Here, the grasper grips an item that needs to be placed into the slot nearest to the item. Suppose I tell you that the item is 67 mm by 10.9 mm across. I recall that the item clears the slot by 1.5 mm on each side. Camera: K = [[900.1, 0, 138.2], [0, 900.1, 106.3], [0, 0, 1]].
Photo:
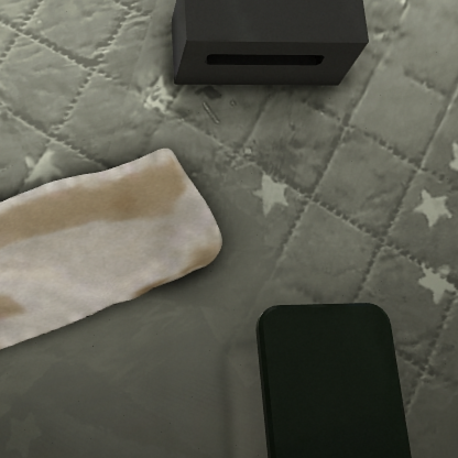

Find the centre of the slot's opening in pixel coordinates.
[264, 59]

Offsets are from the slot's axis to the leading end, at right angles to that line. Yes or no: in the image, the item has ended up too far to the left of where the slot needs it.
No

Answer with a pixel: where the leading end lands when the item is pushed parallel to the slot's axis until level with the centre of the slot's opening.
[292, 41]

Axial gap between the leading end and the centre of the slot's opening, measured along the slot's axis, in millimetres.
148.1 mm

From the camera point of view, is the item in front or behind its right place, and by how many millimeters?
In front, 19.9 mm

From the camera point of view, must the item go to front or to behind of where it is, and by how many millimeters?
To behind, 19.9 mm

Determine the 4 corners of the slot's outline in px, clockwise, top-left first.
[207, 54], [325, 55], [319, 65], [203, 64]

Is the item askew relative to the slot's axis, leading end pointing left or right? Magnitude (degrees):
left, 1°

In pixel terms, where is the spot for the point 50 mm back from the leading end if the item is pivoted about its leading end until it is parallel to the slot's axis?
[331, 409]

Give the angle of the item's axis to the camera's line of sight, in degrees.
79°

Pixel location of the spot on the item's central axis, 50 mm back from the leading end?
[333, 409]

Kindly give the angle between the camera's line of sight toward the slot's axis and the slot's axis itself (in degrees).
65°

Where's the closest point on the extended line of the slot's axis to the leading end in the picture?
[287, 313]

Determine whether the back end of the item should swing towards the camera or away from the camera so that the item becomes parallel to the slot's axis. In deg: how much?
away, 1°

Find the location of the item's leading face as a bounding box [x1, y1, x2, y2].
[263, 301, 377, 308]

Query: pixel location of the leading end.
[320, 305]

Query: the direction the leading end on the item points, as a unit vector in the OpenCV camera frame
[-0.04, -0.91, 0.41]
